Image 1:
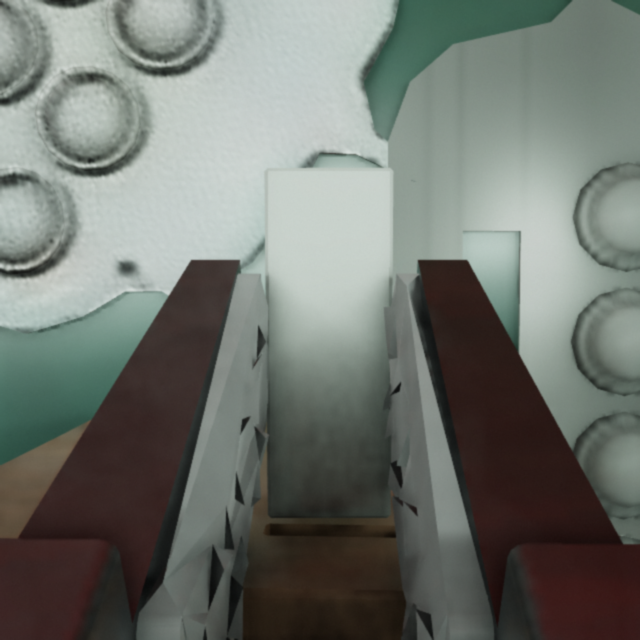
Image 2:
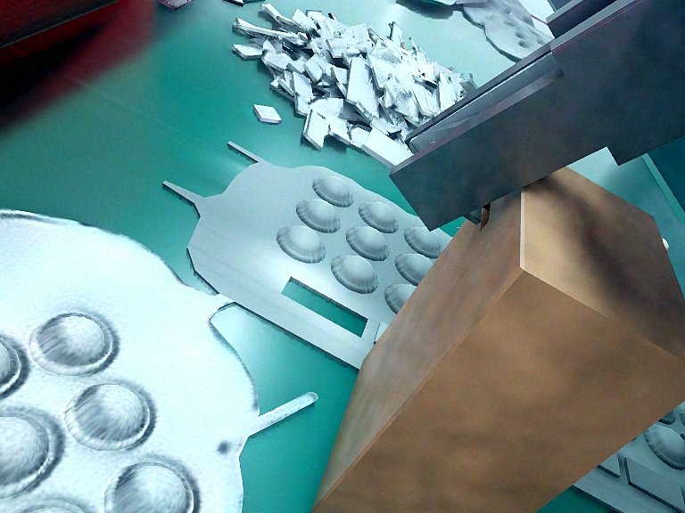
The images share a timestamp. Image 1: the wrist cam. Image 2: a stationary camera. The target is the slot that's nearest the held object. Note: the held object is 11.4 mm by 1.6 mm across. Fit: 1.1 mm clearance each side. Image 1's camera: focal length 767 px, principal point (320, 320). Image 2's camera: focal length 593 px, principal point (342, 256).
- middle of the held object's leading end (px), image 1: (329, 515)
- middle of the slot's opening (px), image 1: (336, 530)
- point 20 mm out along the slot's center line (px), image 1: (339, 316)
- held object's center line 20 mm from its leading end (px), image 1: (328, 302)
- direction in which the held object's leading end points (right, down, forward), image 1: [0.00, 0.99, 0.11]
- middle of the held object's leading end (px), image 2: (480, 212)
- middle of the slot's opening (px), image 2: (485, 213)
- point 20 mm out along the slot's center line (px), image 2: (412, 172)
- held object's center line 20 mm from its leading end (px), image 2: (410, 166)
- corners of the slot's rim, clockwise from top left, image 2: (491, 195), (488, 221), (479, 233), (483, 206)
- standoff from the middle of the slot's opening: 1.3 mm
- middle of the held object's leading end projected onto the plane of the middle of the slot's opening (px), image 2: (485, 215)
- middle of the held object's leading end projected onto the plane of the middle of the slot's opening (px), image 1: (328, 529)
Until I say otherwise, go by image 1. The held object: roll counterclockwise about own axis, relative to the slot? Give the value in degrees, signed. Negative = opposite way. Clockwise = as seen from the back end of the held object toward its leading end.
1
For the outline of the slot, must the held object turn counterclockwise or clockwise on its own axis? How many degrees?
clockwise, 1°
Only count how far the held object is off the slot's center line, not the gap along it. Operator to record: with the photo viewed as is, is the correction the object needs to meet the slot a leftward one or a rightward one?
Rightward
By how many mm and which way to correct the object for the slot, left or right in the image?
0.7 mm right
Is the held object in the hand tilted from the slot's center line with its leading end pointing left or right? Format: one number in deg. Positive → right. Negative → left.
1
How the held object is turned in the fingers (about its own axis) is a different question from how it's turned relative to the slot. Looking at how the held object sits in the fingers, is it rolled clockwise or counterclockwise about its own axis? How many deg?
counterclockwise, 1°
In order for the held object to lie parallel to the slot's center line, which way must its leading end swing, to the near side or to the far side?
near side
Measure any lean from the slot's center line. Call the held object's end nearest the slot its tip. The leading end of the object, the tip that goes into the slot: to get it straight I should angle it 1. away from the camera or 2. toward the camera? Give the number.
2
